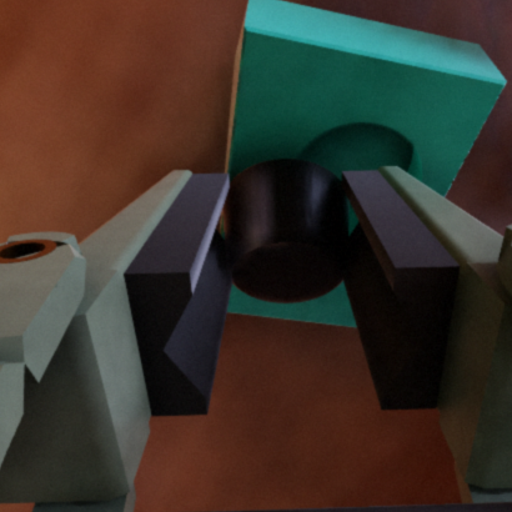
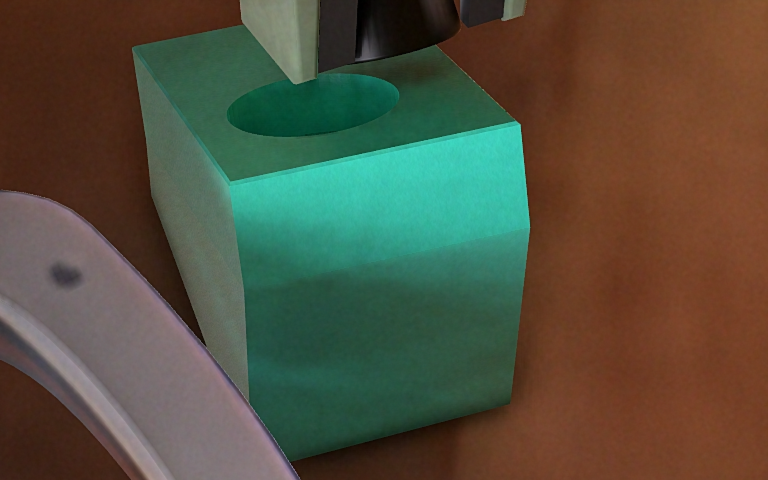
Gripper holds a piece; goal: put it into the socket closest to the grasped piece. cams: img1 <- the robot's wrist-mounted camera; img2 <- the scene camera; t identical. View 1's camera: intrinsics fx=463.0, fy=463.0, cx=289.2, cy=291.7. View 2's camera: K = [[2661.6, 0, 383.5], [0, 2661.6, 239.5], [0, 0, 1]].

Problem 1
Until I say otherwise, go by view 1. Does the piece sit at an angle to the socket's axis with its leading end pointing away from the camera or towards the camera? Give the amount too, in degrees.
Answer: towards, 11.3°

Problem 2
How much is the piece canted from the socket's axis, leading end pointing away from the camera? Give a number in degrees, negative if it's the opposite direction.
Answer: -11.3

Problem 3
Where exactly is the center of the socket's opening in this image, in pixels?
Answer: (354, 185)

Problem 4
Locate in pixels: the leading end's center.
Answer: (285, 205)

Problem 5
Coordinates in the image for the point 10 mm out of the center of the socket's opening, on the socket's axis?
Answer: (359, 211)

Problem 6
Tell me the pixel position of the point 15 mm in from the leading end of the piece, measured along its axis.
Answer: (287, 258)

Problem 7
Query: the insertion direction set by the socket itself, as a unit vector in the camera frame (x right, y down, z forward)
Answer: [-0.01, -0.74, 0.68]

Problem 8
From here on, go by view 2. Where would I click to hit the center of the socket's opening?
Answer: (312, 104)

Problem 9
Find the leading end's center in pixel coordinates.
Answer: (386, 45)

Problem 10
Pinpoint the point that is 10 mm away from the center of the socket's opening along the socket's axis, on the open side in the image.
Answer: (306, 53)

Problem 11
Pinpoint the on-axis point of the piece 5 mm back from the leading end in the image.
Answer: (380, 19)

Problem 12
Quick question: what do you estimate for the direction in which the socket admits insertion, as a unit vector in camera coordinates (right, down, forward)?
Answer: [0.11, 0.91, 0.40]

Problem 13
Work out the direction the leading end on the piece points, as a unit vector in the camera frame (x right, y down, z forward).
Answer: [0.21, 0.95, 0.23]

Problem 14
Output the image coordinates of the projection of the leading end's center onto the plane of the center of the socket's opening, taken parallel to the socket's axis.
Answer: (390, 81)

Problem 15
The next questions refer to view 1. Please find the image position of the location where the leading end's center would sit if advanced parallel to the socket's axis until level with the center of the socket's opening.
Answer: (285, 186)

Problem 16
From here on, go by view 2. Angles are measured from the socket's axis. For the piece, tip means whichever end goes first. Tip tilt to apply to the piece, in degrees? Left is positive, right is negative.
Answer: +5.7°

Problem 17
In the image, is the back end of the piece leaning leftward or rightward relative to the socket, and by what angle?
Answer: Leftward, 5.7°

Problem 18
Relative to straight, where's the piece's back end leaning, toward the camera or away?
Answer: It's leaning away from the camera.

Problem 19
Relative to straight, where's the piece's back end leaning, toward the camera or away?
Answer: It's leaning away from the camera.

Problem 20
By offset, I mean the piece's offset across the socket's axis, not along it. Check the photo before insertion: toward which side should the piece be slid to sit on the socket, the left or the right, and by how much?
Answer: The left, 14.8 mm

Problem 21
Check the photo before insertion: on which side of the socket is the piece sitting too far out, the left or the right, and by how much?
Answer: The right, 14.8 mm
